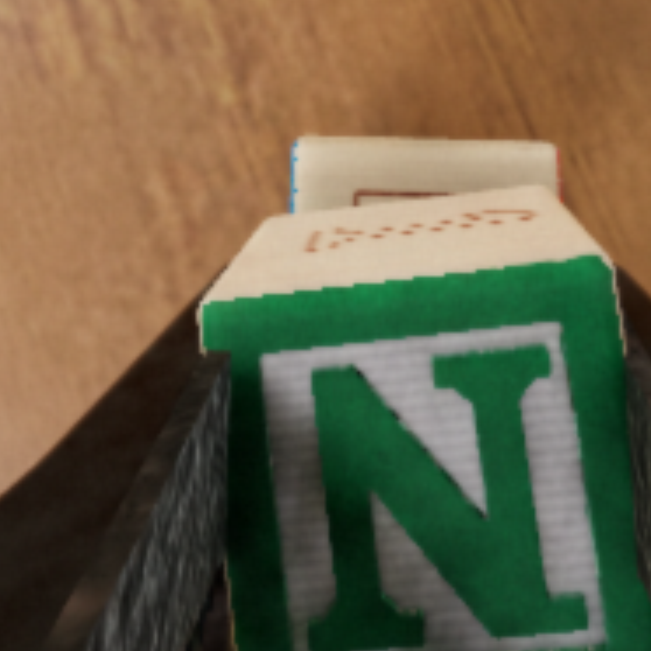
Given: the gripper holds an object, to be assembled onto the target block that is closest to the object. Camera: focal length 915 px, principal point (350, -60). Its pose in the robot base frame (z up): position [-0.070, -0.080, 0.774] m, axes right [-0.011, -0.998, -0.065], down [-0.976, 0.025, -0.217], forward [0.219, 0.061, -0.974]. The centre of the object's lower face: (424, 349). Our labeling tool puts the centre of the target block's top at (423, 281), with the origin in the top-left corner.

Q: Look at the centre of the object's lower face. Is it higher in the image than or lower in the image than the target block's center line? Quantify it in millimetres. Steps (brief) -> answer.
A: Leading end at (424, 349), target block at (423, 281)
Gap along the axis ≈ 4.6 mm
Pushed straight on, it lands at (423, 339)
Its miss has a component of 57.9 px toward the bottom of the picture
Scale that way ≈ 9.93 px/mm
Offset = 57.9 / 9.93 = 5.8 mm
Answer: lower, 5.8 mm
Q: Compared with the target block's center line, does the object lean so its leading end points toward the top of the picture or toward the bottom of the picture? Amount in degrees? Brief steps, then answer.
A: Leading end at (424, 349)
30 mm back along its center line: (429, 498)
If it were straight, that would be at (429, 443)
The difference has a component of 56.3 px toward the bottom of the picture
At about 15.9 px/mm, that's 56.3 / 15.9 = 3.5 mm
Its tail end leans asin(3.5 / 30) = 7° that way, so its leading end points toward the top of the picture
Answer: up, 7 deg
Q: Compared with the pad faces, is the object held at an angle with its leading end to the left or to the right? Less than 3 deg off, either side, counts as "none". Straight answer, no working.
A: none
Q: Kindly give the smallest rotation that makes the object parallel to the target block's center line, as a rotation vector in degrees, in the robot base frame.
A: [0, 7, 0]
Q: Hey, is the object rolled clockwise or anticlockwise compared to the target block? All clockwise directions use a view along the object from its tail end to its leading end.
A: anticlockwise
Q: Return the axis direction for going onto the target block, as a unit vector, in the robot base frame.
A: [0.00, 0.00, -1.00]
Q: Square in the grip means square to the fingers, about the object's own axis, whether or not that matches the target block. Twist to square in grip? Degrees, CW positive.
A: +7°
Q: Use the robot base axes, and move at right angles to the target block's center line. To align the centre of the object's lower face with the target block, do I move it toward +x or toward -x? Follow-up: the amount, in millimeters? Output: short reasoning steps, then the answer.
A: Move to the right ≈ 0.1 mm, along [-0.01, -1.00, 0.00]
Move toward the bottom of the picture ≈ -5.8 mm, along [-1.00, 0.01, 0.00]
x: 0.1 × -0.01 + -5.8 × -1.0 = 5.8 mm
Answer: +x, 5.8 mm
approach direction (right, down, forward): [0.07, 0.22, 0.97]
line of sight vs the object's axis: 18 deg
